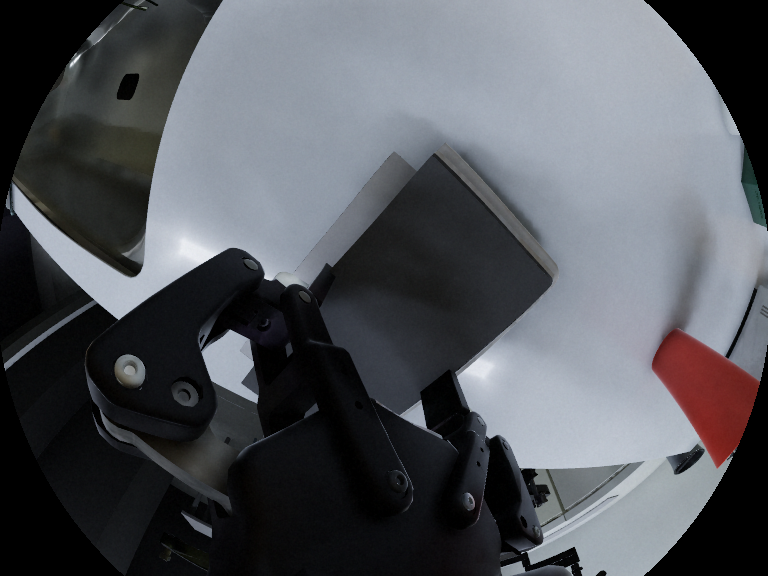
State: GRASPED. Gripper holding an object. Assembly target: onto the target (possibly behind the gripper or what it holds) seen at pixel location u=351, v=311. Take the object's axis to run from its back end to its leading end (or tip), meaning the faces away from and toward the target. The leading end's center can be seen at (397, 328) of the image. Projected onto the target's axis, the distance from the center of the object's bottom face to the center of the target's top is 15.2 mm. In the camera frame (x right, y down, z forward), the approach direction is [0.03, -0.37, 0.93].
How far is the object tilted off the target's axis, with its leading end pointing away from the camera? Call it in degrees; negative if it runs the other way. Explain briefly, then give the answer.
Leading end at (397, 328)
20 mm back along its center line: (398, 348)
If it were straight, that would be at (397, 348)
The difference has a component of 0.5 px closer to the camera
At about 1.66 px/mm, that's 0.5 / 1.66 = 0.3 mm
Its back end leans asin(0.3 / 20) = 1° that way, so its leading end points farther from the camera
Answer: 1
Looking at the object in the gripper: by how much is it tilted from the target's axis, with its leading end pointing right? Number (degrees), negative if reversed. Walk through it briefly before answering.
Leading end at (397, 328)
20 mm back along its center line: (398, 348)
If it were straight, that would be at (397, 348)
The difference has a component of 0.9 px right
At about 2.01 px/mm, that's 0.9 / 2.01 = 0.4 mm
Its back end leans asin(0.4 / 20) = 1° that way, so its leading end points left
Answer: -1
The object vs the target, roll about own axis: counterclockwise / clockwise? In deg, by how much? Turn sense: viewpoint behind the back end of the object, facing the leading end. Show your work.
Across its leading end, its midline runs from (310, 407) to (513, 210)
Matched to the target, that would run from (311, 407) to (513, 209)
So it's rolled about 0°
Answer: 0°
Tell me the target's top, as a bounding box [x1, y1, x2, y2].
[238, 146, 504, 413]
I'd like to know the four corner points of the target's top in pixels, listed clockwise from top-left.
(396, 146), (504, 253), (326, 413), (238, 352)
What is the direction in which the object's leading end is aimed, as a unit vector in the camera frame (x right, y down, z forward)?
[0.00, -0.36, 0.93]
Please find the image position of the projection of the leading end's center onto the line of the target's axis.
(347, 323)
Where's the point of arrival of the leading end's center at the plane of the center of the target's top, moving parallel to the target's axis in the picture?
(396, 315)
